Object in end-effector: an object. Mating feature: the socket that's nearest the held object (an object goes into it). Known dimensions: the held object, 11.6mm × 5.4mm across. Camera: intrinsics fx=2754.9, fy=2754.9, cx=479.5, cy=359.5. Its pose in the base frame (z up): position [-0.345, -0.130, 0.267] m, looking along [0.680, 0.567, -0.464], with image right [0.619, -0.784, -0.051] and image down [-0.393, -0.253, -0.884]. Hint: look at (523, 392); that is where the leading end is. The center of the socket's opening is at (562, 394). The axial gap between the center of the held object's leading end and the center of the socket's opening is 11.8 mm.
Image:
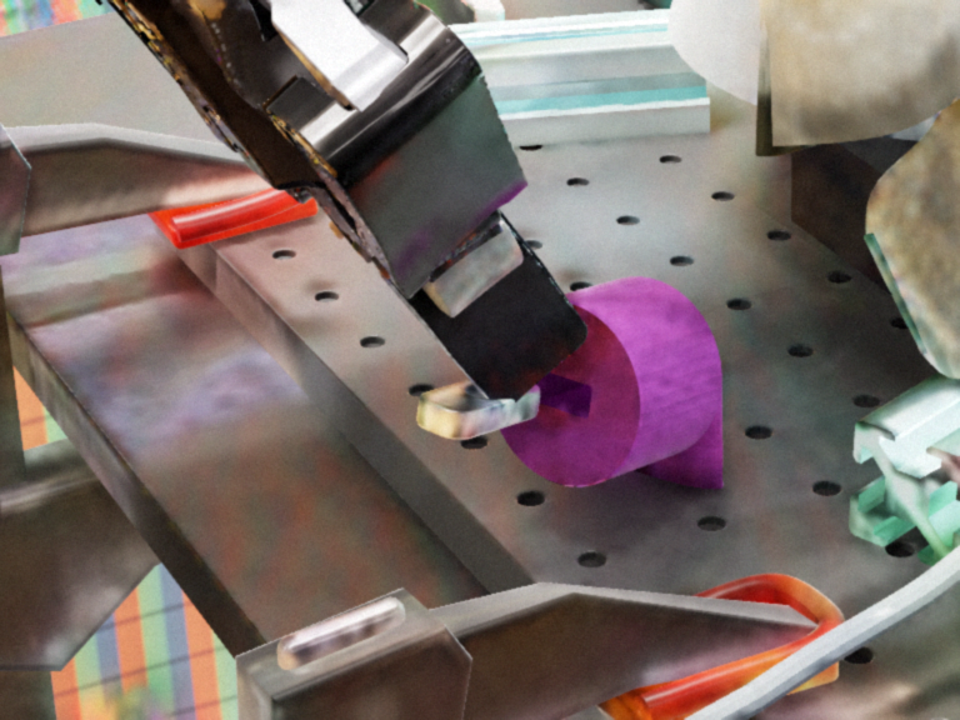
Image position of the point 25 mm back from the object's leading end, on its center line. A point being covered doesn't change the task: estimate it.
(436, 418)
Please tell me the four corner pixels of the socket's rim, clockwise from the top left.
(537, 368), (592, 386), (588, 419), (533, 401)
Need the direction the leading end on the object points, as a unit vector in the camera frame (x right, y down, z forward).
[0.62, -0.18, 0.76]
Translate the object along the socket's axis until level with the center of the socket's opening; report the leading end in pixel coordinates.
(561, 380)
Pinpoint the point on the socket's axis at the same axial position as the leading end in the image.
(524, 406)
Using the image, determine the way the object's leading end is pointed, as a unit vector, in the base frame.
[0.97, -0.01, -0.23]
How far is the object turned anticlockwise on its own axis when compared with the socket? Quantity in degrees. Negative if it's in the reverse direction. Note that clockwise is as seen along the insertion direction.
-2
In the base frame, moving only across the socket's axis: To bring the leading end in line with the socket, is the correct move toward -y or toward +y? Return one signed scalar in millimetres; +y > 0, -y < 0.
-0.7
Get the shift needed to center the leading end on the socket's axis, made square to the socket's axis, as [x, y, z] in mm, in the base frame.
[-0.6, -0.7, -2.5]
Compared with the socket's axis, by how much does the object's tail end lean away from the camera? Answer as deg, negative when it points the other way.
0
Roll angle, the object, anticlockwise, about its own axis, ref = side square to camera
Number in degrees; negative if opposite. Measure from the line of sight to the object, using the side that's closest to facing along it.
-31
